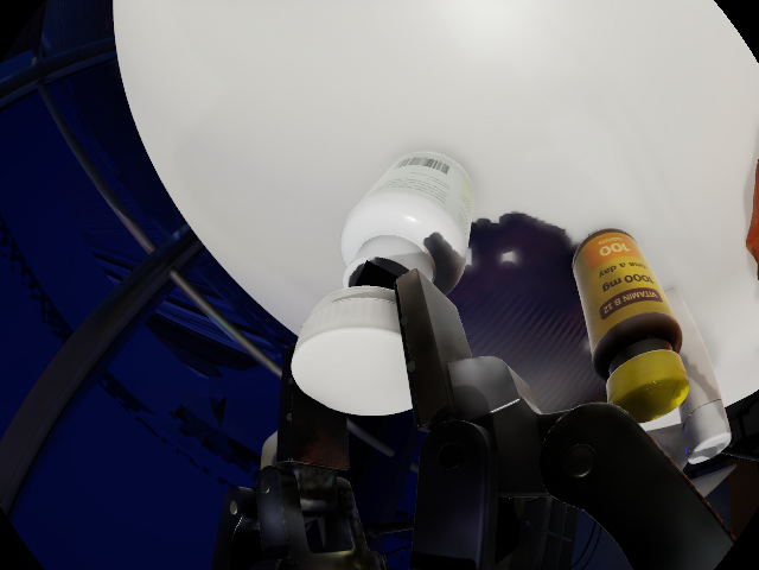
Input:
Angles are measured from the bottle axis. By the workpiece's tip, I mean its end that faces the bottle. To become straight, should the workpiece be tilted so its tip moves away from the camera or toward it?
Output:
It should be tilted so its tip moves toward the camera.
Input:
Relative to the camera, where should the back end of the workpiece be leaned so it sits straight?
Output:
Away from the camera
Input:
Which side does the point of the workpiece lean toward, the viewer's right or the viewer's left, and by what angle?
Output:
The viewer's left, 14°
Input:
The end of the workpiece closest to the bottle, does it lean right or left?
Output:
It leans left.
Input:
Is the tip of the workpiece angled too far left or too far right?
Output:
Too far left
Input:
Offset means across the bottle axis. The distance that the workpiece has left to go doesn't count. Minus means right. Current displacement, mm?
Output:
-1.7 mm
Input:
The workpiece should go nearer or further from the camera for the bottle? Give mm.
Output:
Further, 7.4 mm.
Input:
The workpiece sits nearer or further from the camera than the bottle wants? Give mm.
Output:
Nearer, 7.4 mm.
